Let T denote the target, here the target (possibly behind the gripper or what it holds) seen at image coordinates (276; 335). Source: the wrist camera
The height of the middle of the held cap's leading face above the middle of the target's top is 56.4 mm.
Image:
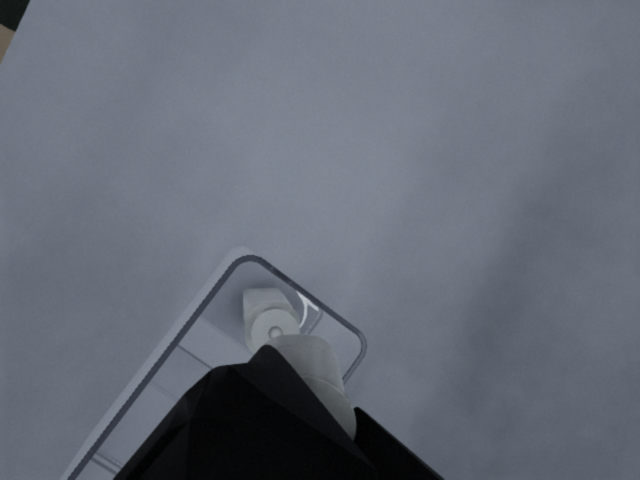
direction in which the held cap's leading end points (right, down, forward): [-0.06, -0.25, 0.97]
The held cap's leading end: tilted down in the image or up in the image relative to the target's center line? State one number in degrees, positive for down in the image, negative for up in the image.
-13
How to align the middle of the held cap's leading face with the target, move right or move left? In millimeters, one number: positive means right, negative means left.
-0.1
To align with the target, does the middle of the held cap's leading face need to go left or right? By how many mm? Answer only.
left, 0.1 mm
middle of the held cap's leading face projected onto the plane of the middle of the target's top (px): [276, 330]
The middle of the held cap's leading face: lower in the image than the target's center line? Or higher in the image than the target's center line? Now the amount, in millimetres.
higher, 1.6 mm
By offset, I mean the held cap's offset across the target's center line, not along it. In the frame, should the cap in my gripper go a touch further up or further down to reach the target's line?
down
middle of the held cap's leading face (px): [296, 371]
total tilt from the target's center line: 15°
